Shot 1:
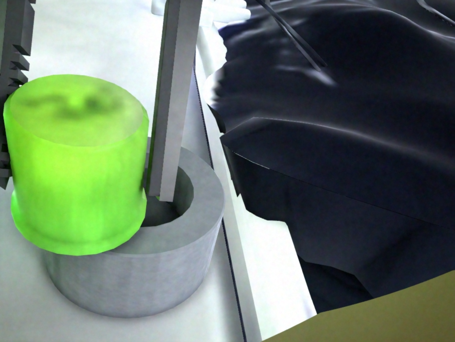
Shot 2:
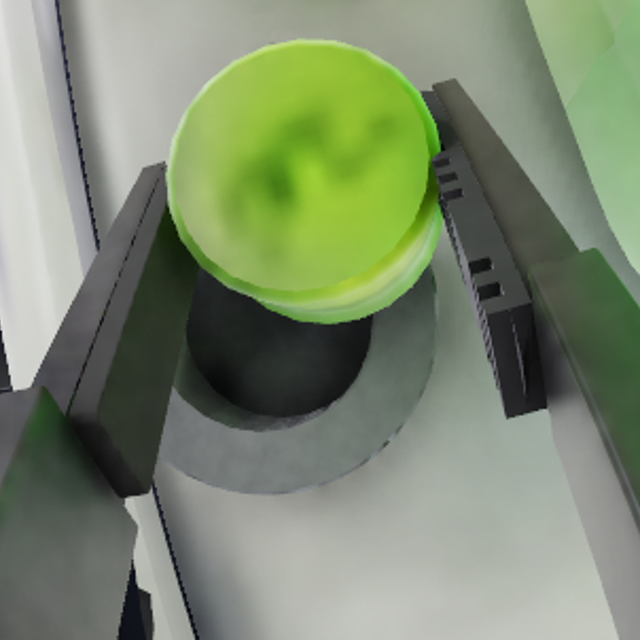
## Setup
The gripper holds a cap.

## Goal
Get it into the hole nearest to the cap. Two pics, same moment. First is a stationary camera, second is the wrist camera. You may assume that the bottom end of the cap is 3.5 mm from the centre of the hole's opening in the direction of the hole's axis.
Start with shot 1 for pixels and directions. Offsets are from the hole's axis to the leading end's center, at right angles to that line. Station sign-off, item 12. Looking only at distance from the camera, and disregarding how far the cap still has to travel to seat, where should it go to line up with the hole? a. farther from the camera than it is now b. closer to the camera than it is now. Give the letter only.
a
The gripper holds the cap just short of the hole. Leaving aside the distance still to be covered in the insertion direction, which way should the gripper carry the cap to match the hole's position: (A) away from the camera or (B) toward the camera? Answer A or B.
A
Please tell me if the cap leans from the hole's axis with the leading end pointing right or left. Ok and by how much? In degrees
Left, 2.2°
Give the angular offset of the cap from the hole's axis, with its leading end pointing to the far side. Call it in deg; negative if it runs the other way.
3.7
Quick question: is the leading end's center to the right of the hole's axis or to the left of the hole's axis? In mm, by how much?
Left, 16.3 mm
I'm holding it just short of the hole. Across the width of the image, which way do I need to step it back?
To the right.
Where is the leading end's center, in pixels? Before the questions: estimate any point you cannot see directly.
(81, 205)
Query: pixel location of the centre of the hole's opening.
(137, 185)
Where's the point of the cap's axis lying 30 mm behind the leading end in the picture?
(85, 122)
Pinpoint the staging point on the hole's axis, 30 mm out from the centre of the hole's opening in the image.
(145, 107)
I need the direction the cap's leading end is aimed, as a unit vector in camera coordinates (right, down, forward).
[-0.25, 0.73, 0.64]
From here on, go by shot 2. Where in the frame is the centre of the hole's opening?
(257, 318)
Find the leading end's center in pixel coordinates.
(327, 208)
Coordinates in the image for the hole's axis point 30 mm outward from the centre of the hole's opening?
(207, 316)
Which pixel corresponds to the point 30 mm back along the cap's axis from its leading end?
(285, 159)
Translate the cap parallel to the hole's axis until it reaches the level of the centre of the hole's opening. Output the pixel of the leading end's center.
(329, 211)
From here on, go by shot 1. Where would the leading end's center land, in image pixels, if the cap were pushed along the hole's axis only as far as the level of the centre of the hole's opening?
(81, 213)
